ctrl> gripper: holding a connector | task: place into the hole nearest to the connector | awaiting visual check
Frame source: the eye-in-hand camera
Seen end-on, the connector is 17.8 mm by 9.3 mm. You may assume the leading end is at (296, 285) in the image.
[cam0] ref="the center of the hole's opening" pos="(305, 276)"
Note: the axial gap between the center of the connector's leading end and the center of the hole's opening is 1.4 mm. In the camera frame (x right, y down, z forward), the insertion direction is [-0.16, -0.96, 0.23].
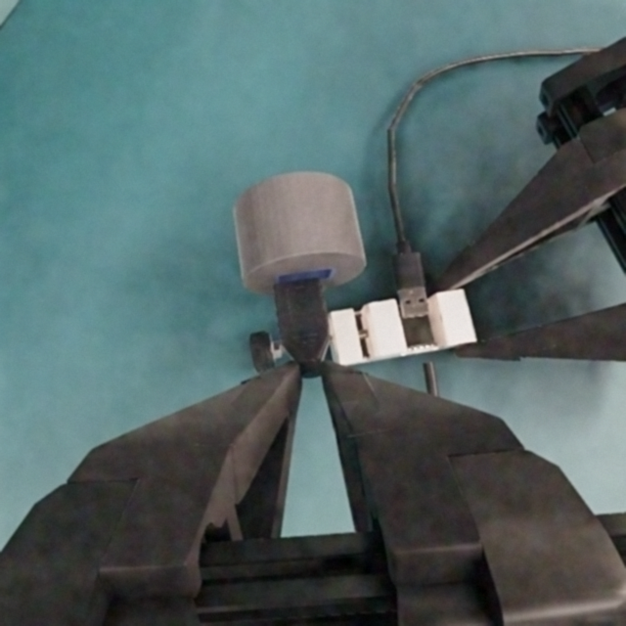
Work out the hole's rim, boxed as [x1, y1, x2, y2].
[278, 268, 332, 285]
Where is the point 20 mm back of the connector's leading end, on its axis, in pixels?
(304, 335)
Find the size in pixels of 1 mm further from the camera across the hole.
0.9
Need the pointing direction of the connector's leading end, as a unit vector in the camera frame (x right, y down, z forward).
[-0.16, -0.90, 0.41]
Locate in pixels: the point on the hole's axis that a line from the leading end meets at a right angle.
(305, 280)
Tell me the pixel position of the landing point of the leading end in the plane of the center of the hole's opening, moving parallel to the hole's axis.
(295, 281)
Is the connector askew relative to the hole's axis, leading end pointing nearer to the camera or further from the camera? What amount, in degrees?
11 degrees further
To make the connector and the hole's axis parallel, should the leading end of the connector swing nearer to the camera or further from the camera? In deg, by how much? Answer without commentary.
11 degrees nearer
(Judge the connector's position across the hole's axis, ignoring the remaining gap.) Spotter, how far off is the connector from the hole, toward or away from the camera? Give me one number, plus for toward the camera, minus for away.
-3.9 mm
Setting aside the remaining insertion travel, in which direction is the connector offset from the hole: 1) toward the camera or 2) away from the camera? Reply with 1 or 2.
2
